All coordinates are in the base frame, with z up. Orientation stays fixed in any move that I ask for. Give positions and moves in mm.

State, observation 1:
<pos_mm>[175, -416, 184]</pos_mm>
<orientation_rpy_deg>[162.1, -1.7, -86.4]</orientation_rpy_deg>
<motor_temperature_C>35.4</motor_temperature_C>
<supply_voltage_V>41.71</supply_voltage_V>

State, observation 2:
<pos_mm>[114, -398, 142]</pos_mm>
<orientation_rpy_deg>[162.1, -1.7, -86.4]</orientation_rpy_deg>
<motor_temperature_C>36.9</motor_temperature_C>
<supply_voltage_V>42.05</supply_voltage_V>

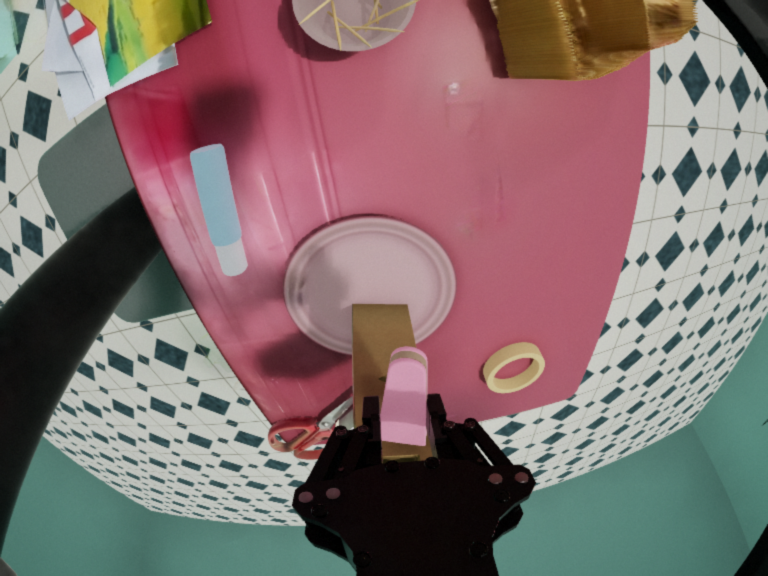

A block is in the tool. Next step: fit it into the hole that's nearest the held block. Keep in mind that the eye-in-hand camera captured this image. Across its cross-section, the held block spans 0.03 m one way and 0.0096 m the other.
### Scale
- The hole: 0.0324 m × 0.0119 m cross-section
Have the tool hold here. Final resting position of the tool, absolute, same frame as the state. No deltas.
[114, -398, 142]
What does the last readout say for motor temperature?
36.9 C
